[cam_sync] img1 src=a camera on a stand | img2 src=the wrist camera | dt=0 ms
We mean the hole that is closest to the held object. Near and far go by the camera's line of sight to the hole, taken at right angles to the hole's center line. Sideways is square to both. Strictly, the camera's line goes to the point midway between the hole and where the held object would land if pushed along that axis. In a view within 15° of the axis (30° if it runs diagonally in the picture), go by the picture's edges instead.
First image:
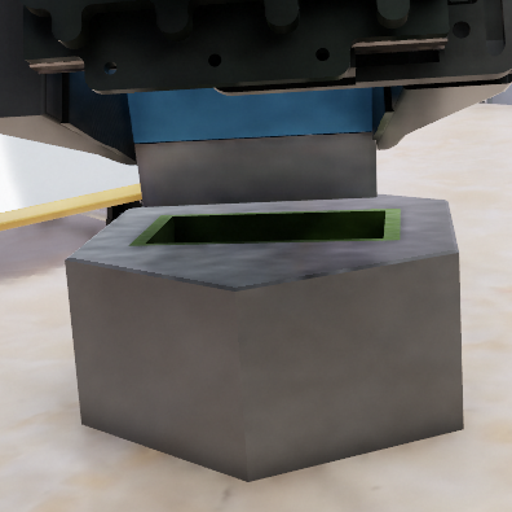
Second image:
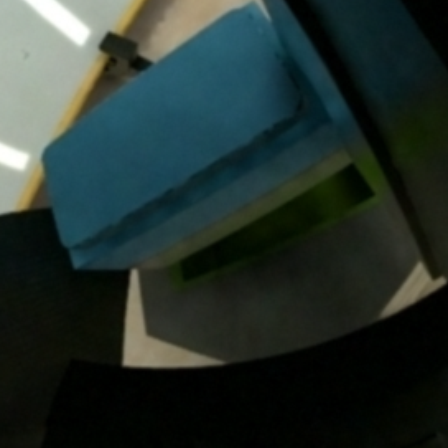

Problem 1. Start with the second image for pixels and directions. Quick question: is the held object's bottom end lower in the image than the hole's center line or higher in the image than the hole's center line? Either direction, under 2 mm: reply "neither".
neither
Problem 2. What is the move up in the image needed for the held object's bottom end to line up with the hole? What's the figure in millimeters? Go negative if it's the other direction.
-0.2
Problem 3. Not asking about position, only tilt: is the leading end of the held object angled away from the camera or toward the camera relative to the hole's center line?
away
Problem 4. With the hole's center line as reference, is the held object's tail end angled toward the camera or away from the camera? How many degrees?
14° toward
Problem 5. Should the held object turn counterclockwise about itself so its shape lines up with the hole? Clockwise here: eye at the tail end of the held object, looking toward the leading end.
no
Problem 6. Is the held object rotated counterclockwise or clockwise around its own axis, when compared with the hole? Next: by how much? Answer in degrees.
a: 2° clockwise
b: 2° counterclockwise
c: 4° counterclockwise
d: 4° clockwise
c
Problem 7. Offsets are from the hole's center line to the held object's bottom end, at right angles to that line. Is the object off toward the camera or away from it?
away
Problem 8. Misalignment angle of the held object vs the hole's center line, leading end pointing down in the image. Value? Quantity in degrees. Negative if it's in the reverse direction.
-6
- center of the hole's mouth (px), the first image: (269,226)
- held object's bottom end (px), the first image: (261,177)
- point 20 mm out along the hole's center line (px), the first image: (265,156)
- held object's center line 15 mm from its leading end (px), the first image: (257,128)
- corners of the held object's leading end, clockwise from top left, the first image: (159,158), (371,148), (377,198), (143,207)
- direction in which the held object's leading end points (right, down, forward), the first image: [0.09, 0.90, 0.43]
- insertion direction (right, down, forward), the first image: [0.07, 0.98, 0.18]
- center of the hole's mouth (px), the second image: (259,197)
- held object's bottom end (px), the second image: (230,172)
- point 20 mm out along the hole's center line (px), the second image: (228,172)
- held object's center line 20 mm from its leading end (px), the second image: (199,157)
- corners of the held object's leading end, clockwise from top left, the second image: (130,179), (297,70), (354,161), (163,268)
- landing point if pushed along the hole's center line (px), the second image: (250,189)
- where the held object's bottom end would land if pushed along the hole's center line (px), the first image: (264,223)
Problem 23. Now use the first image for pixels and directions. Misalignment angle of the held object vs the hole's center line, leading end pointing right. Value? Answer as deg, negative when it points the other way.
1
